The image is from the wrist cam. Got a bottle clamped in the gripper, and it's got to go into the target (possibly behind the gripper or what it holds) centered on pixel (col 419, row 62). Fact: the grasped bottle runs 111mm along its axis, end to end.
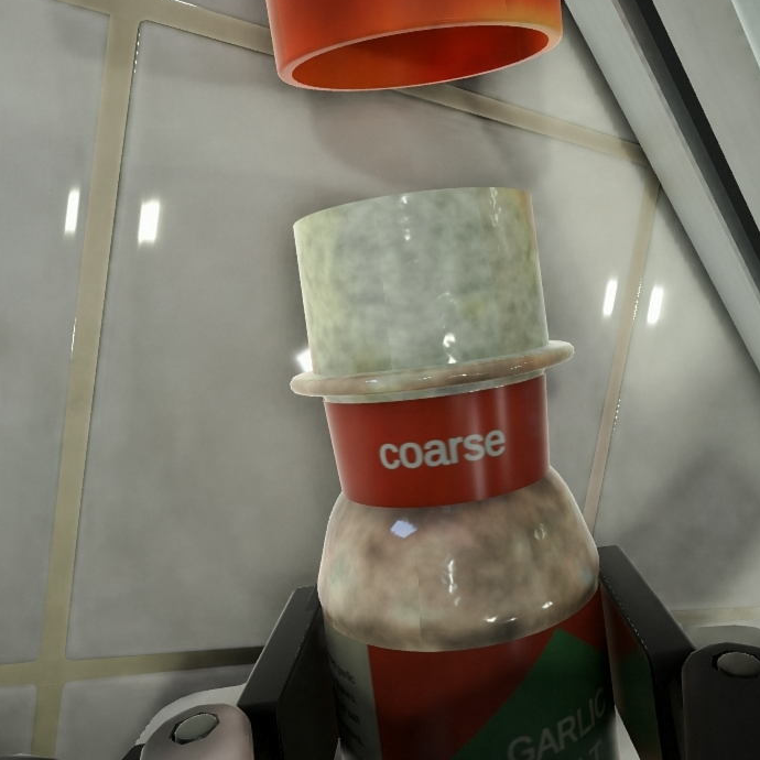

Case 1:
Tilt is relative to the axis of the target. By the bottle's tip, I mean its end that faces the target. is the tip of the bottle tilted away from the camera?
yes
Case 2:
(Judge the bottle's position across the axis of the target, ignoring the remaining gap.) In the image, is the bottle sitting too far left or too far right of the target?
Left
